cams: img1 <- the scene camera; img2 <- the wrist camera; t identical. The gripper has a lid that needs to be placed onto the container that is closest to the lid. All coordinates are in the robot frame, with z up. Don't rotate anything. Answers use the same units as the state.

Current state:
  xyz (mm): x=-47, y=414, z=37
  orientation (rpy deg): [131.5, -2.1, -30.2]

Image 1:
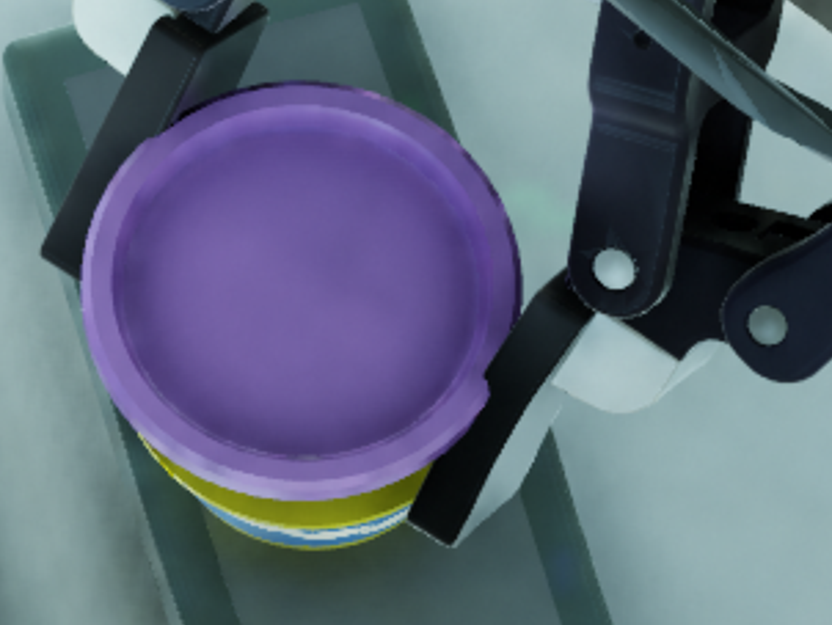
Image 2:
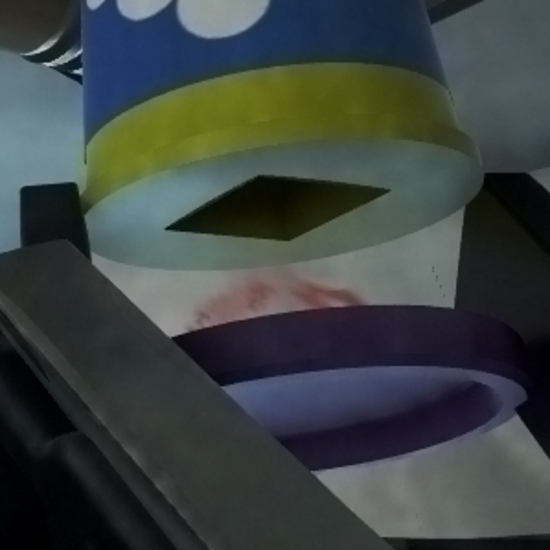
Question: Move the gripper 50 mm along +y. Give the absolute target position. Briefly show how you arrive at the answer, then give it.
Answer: Now at x=-47, y=414, z=37
Move by x=0, y=50, z=0
x: -47 + 0 = -47
y: 414 + 50 = 464
z: 37 + 0 = 37
=> x=-47, y=464, z=37
